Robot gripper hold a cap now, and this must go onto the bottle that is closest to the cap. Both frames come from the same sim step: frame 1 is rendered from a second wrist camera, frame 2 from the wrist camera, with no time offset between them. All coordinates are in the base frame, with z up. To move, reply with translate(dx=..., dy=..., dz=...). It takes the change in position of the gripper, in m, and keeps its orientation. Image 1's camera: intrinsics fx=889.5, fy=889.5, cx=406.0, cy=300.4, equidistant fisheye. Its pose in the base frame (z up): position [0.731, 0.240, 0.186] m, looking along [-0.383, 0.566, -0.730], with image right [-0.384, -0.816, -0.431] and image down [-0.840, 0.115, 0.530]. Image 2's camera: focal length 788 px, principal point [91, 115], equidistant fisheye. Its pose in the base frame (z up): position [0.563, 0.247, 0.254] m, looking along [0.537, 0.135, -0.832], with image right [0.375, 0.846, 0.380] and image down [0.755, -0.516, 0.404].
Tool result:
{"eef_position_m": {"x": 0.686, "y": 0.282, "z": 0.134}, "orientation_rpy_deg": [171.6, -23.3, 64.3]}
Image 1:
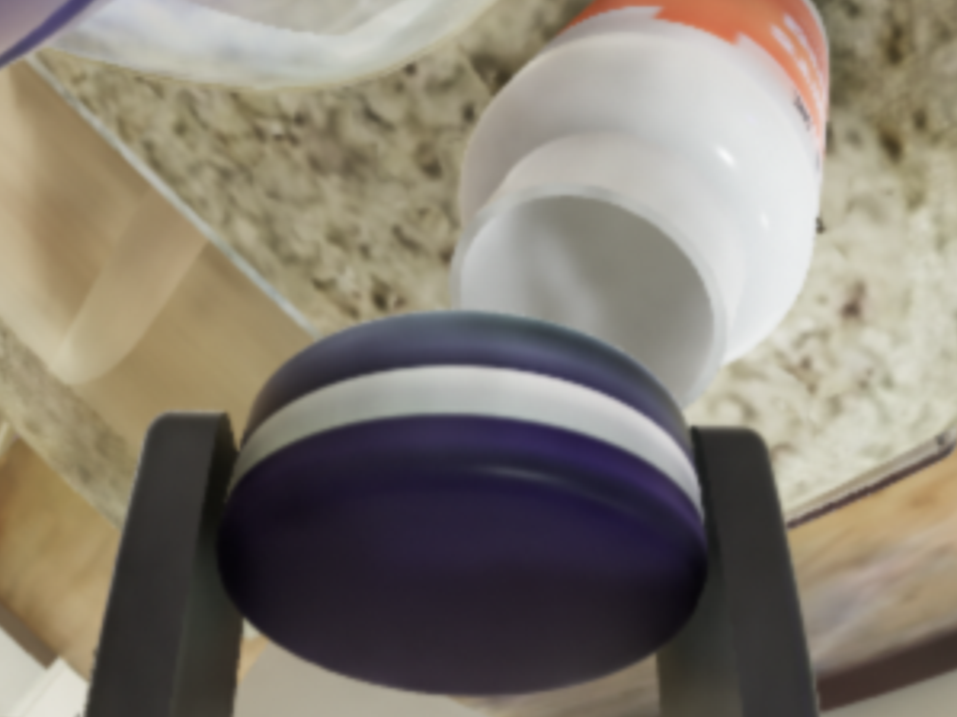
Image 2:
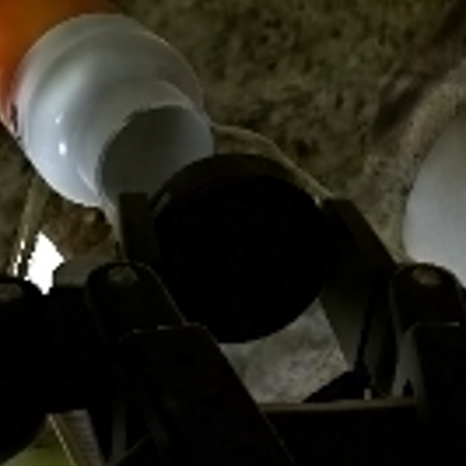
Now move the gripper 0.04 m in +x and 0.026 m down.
translate(dx=0.040, dy=0.000, dz=-0.026)

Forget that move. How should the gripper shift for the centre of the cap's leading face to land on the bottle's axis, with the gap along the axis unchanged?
translate(dx=-0.004, dy=-0.001, dz=0.000)
